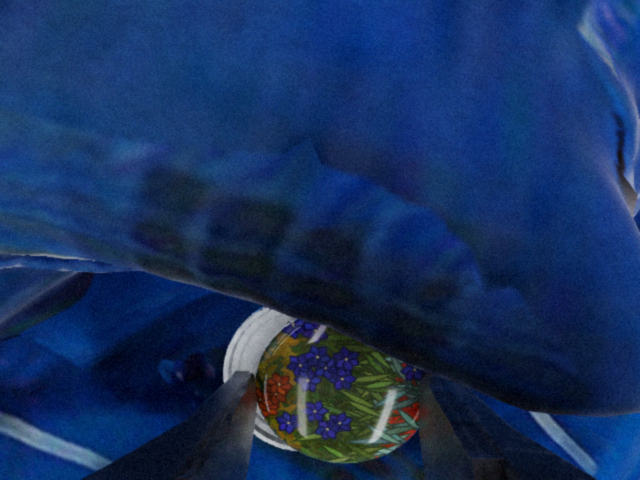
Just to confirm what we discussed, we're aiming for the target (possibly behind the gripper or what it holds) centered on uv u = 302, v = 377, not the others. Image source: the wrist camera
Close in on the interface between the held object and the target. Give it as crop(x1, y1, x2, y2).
crop(100, 100, 480, 480)
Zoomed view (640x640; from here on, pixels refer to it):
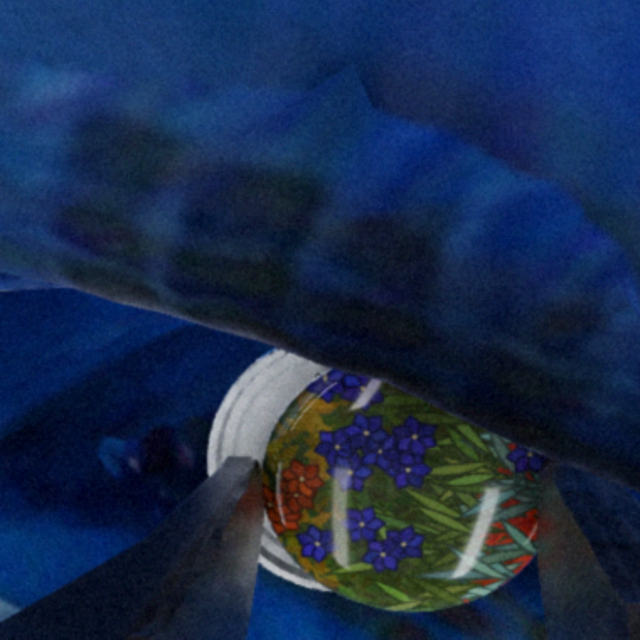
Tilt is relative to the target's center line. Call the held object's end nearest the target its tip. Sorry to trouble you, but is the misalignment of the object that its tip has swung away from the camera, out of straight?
No
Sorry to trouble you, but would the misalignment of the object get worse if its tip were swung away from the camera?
No
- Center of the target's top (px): (341, 466)
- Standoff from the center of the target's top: 5 mm
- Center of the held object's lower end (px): (409, 481)
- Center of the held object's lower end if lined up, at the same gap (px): (338, 479)
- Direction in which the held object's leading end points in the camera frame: [0.04, -0.32, 0.95]
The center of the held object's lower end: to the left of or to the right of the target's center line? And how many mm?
10 mm right
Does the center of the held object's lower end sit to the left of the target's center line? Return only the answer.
No
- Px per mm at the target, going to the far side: 6.2
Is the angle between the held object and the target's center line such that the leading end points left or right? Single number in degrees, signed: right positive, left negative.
-1
